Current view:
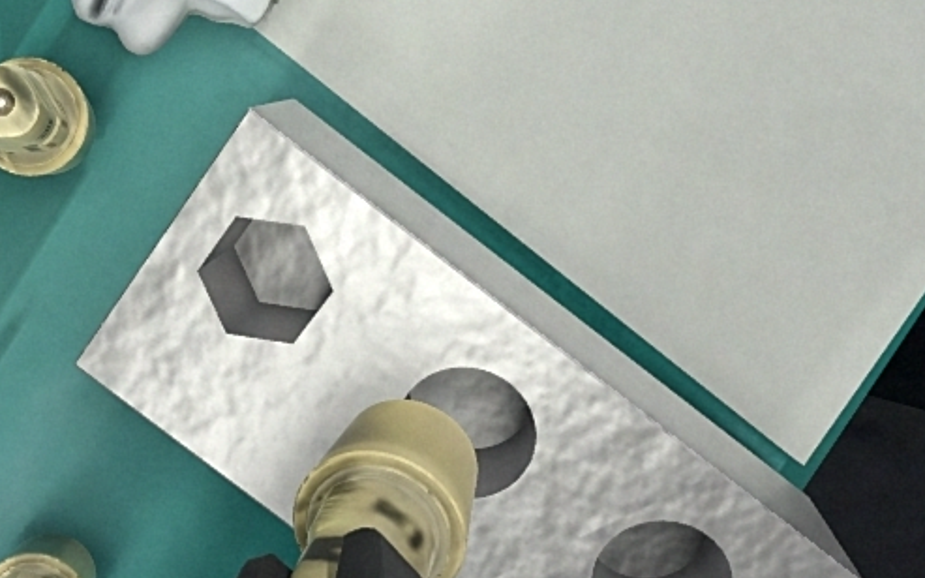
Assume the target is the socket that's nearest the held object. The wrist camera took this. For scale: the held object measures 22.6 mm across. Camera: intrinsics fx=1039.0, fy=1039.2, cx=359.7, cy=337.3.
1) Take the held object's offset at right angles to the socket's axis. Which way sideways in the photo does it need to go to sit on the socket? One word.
right
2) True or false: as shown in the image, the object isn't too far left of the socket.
False
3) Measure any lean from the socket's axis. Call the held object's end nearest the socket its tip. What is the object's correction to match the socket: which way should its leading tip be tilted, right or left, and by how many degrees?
Left, 5 degrees
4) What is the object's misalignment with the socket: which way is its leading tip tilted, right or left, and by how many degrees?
Right, 5 degrees
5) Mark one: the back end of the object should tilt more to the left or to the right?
right
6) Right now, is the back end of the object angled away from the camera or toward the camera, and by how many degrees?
Away from the camera, 6 degrees
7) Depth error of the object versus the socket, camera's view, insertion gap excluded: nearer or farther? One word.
nearer
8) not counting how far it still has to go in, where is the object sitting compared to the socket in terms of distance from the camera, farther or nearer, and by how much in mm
nearer, 6 mm
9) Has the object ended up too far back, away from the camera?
No
